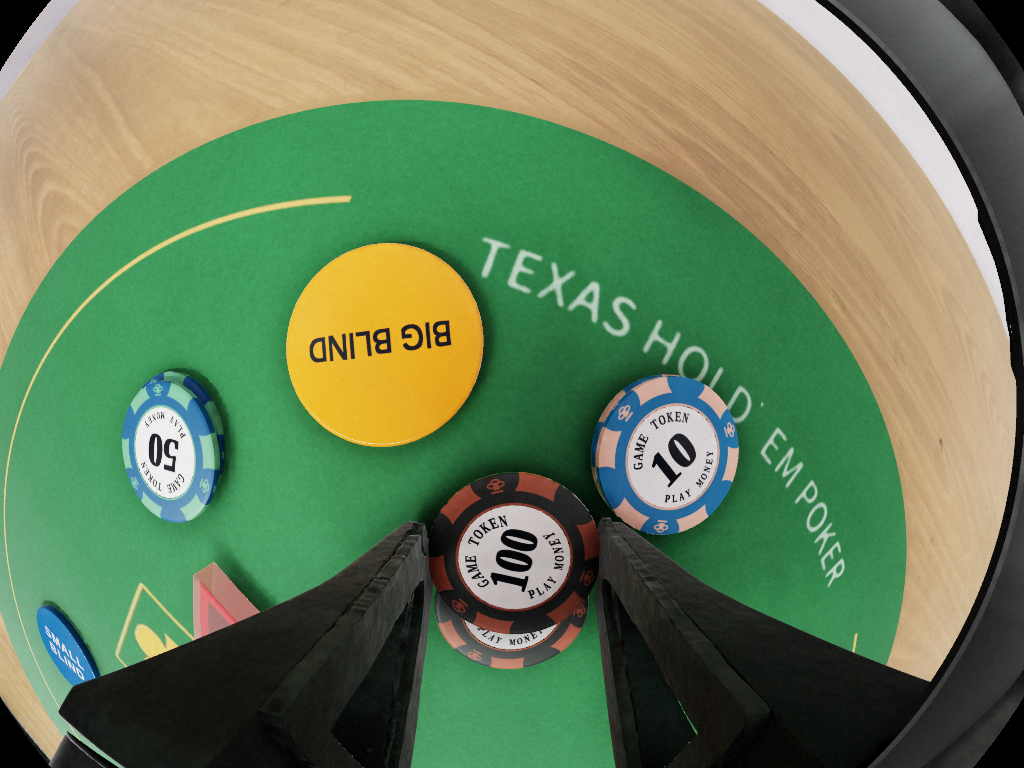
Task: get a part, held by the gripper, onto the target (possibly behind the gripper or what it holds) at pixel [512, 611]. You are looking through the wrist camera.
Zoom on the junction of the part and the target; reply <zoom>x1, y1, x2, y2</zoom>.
<zoom>300, 180, 810, 690</zoom>
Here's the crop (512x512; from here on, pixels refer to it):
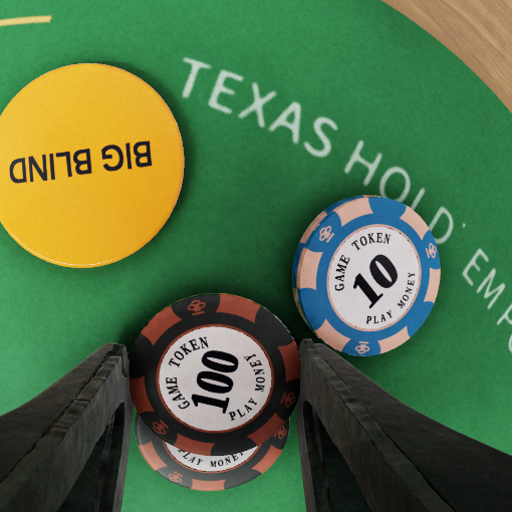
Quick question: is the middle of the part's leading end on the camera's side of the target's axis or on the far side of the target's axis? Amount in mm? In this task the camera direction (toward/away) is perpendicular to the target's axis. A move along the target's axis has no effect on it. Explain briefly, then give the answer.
Leading end at [215, 376], target at [213, 432]
Gap along the axis ≈ 3.8 mm
Pushed straight on, it lands at [213, 370]
Its miss has a component of 61.1 px towards the camera
Scale that way ≈ 3.53 px/mm
Offset = 61.1 / 3.53 = 17.3 mm
Answer: 17.3 mm to the camera's side
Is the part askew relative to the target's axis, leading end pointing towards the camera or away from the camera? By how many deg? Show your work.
If it were straight, the part would be seen about 23° from end-on
It's seen about 17° from end-on
Its tail end leans 23 - 17 = 6° towards the camera, so its leading end points away from the camera
Answer: 6° away
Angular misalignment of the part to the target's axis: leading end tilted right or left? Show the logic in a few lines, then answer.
Leading end at [215, 376]
10 mm back along its center line: [215, 390]
If it were straight, that would be at [219, 394]
The difference has a component of 3.0 px left
At about 4.82 px/mm, that's 3.0 / 4.82 = 0.6 mm
Its tail end leans asin(0.6 / 10) = 3° that way, so its leading end points right
Answer: Right
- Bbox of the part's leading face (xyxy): [130, 292, 300, 451]
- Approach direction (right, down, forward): [-0.07, 0.02, 1.00]
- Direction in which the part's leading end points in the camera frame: [0.00, 0.11, 0.99]
